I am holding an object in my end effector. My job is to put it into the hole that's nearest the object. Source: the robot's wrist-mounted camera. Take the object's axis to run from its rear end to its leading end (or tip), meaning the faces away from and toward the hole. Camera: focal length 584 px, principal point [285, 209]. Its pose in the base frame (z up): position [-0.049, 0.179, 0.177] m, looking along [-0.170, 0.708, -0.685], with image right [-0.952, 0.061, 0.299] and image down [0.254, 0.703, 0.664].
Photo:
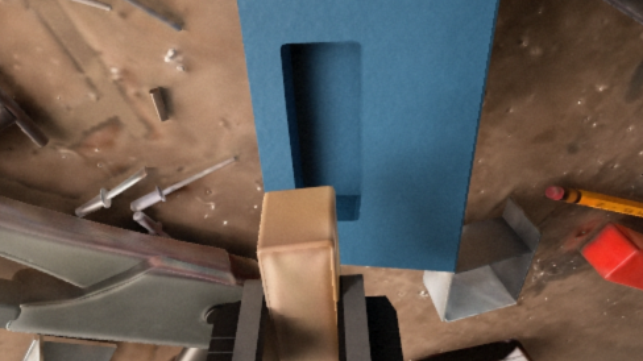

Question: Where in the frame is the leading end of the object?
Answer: [309, 274]

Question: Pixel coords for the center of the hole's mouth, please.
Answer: [324, 142]

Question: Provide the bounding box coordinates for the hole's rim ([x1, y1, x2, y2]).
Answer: [279, 41, 361, 223]

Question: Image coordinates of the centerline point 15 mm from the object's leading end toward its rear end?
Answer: [308, 317]

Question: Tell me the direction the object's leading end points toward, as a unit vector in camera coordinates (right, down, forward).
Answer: [0.05, -0.62, 0.78]

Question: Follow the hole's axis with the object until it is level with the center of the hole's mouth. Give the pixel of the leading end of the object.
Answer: [325, 192]

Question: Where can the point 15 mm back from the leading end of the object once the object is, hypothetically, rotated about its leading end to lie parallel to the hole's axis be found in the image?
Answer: [301, 320]

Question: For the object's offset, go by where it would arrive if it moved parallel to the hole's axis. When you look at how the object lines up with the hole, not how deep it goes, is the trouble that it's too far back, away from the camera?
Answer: Yes

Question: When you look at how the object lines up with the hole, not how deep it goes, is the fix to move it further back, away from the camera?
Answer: No

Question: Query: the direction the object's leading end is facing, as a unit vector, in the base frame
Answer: [-0.34, 0.12, -0.93]

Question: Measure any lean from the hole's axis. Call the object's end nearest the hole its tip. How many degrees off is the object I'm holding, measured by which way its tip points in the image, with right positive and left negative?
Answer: -6°

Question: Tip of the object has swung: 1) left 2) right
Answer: 1

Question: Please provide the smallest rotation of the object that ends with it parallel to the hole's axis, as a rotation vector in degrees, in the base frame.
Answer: [-3, 7, 2]

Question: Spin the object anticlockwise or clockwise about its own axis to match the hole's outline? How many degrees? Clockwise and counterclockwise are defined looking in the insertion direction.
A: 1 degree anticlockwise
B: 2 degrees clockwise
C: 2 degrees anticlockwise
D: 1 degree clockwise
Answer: B

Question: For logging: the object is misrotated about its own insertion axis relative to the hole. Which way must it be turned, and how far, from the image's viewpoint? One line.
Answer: clockwise 2 degrees

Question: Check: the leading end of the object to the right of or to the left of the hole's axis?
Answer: right

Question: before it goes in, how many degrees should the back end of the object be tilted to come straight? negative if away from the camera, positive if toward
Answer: -5°

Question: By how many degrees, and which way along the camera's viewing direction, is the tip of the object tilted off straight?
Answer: 5° away from the camera
